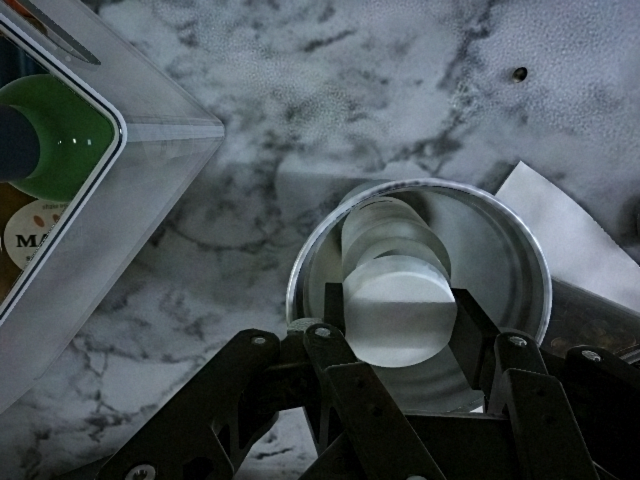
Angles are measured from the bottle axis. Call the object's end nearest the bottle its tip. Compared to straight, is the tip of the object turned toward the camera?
Yes
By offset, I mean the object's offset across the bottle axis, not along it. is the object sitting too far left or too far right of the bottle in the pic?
too far left
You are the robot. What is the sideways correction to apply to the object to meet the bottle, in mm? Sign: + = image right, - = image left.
+5.4 mm
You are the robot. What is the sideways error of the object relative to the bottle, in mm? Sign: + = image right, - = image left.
-5.4 mm
